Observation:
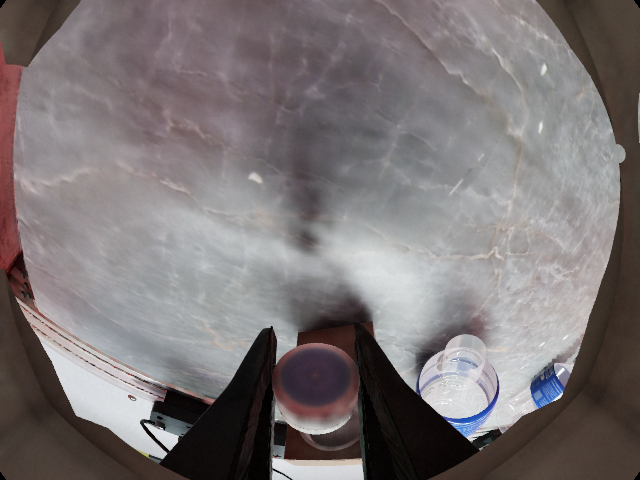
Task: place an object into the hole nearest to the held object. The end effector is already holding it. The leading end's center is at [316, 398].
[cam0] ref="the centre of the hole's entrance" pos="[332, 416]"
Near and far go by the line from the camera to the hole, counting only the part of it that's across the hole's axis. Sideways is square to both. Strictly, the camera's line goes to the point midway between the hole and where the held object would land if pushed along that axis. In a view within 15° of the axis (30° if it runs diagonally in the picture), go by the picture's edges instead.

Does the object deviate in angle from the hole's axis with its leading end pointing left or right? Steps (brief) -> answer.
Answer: Leading end at [316, 398]
10 mm back along its center line: [316, 387]
If it were straight, that would be at [308, 388]
The difference has a component of 6.3 px right
At about 2.79 px/mm, that's 6.3 / 2.79 = 2.3 mm
Its back end leans asin(2.3 / 10) = 13° that way, so its leading end points left
Answer: Left
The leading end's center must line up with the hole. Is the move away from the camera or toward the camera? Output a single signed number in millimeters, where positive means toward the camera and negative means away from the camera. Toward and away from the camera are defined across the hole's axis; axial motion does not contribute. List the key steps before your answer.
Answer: Leading end at [316, 398], hole at [332, 416]
Gap along the axis ≈ 27.4 mm
Pushed straight in, it lands at [333, 420]
Its miss has a component of 3.5 px toward the camera
Scale that way ≈ 1.9 px/mm
Offset = 3.5 / 1.9 = 1.8 mm
Answer: -1.8
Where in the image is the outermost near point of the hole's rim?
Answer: [352, 440]
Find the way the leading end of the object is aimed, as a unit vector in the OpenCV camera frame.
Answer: [0.01, 0.84, 0.54]
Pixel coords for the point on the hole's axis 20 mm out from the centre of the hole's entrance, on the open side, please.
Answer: [321, 401]
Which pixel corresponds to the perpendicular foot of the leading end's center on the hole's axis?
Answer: [315, 394]
